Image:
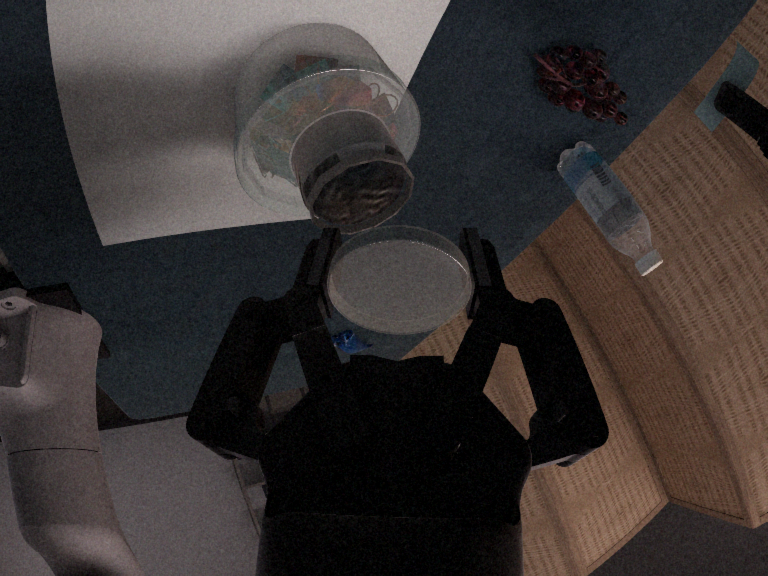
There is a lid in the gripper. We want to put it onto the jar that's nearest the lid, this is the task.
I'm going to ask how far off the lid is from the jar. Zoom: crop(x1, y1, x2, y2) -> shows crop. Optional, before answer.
crop(250, 130, 500, 380)
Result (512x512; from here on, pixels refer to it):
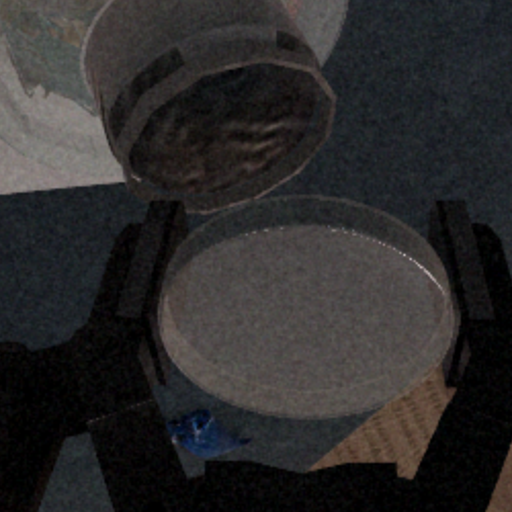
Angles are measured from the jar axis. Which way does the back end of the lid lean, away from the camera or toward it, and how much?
Toward the camera, 22 degrees.
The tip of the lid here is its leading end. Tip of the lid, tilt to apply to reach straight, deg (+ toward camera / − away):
22°
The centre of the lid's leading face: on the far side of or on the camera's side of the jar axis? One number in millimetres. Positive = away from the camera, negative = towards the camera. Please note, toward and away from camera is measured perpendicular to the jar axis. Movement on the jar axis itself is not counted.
+2.2
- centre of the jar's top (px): (232, 143)
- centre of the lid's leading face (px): (305, 307)
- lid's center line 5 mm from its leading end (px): (305, 326)
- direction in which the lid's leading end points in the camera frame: [0.05, -0.75, 0.66]
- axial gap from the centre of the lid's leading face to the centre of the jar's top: 43.6 mm
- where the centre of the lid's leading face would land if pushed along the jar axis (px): (233, 149)
